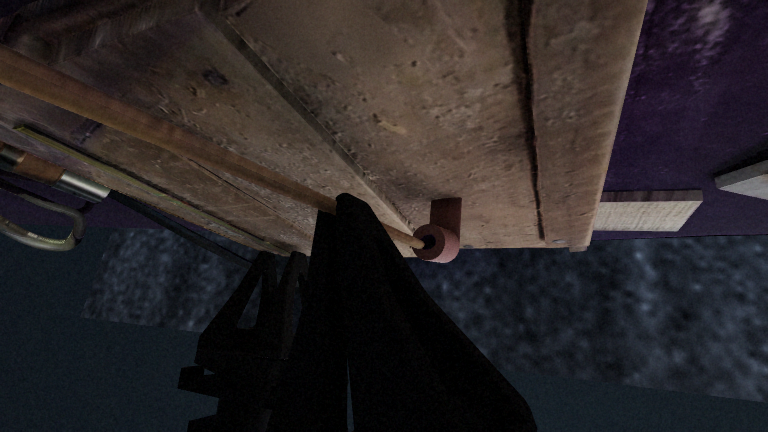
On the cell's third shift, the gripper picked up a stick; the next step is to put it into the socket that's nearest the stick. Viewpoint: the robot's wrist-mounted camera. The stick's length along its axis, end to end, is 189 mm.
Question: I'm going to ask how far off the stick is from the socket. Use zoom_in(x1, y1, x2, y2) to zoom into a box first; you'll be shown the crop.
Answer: zoom_in(350, 180, 450, 280)
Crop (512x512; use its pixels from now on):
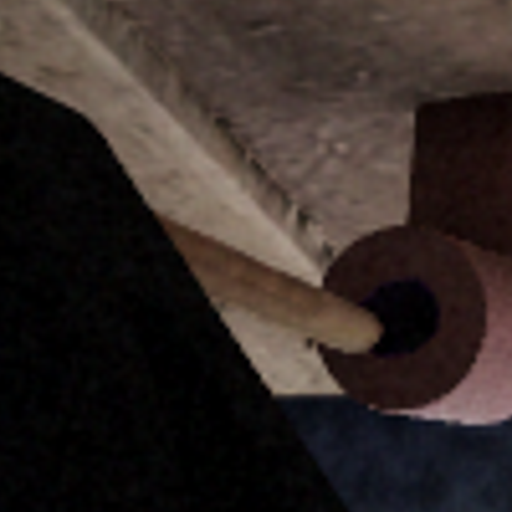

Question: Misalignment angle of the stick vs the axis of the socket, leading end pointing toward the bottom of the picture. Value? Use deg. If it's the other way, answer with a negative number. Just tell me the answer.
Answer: 4

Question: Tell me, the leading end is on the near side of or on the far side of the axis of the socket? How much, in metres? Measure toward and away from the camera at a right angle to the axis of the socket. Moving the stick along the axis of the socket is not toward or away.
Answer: 0.0008 m to the far side

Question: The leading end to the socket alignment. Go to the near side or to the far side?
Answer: near side
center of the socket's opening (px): (397, 317)
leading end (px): (358, 332)
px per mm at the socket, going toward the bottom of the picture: 11.5
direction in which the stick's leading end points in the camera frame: [0.43, 0.22, 0.87]
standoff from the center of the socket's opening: 0.0059 m
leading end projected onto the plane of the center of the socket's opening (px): (384, 338)
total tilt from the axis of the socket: 4 deg
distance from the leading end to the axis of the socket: 0.0021 m
